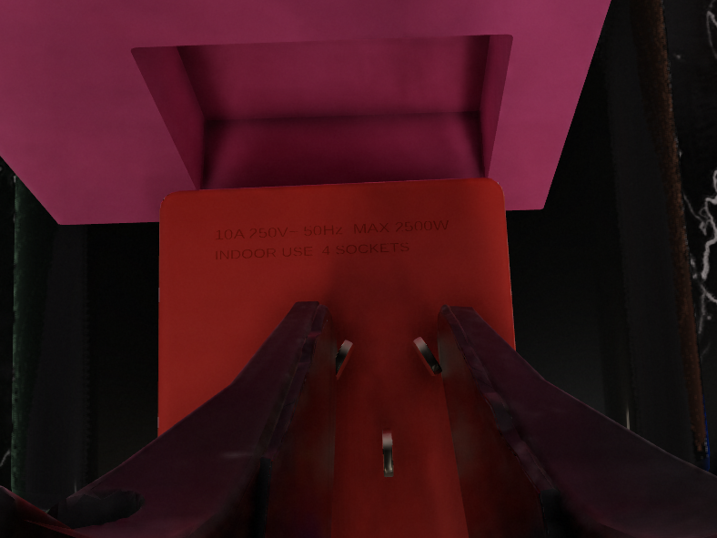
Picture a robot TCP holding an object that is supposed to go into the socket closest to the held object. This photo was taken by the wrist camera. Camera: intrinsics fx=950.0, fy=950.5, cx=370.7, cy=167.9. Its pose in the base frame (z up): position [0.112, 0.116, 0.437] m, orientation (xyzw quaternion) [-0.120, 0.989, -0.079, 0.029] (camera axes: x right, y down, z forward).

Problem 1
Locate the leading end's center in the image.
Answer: (338, 211)
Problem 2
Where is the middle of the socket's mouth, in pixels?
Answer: (333, 128)
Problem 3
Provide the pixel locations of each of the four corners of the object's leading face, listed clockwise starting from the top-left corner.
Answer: (162, 190), (499, 175), (471, 227), (219, 238)
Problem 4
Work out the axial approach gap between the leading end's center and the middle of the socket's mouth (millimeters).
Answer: 7.6 mm
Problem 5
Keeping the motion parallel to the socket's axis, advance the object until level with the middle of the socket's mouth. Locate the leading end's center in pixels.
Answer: (338, 177)
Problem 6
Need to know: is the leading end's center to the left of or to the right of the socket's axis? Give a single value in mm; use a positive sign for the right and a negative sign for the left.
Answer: +1.0
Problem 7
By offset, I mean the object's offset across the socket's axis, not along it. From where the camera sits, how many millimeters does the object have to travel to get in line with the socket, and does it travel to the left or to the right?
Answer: 1.0 mm, to the left
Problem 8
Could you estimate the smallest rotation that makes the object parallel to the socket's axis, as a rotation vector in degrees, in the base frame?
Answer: [13, 4, -1]
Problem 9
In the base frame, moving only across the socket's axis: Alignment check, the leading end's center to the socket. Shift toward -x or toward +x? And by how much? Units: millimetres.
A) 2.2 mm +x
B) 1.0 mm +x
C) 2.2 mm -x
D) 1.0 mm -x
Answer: B
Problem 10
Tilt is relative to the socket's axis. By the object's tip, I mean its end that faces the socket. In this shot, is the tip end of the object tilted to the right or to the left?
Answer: It's tilted to the left.
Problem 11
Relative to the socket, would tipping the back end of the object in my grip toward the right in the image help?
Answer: No
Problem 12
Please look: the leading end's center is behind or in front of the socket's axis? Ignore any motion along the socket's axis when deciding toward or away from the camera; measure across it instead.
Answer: behind
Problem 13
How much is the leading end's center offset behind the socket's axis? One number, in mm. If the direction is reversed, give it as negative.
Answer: +21.2
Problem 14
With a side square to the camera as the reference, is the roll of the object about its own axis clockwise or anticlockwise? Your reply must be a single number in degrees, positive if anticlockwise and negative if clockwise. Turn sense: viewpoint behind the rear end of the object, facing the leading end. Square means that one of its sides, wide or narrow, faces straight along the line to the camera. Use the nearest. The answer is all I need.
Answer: +2
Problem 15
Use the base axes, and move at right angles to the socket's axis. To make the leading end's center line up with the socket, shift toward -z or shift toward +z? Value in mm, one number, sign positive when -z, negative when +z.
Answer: -20.3
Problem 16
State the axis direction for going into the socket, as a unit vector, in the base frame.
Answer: [0.26, -0.92, -0.28]
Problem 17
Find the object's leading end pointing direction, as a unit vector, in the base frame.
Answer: [0.28, -0.96, -0.05]
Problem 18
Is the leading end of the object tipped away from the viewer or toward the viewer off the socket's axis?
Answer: toward
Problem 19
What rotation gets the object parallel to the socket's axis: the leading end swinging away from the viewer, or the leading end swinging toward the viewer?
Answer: away
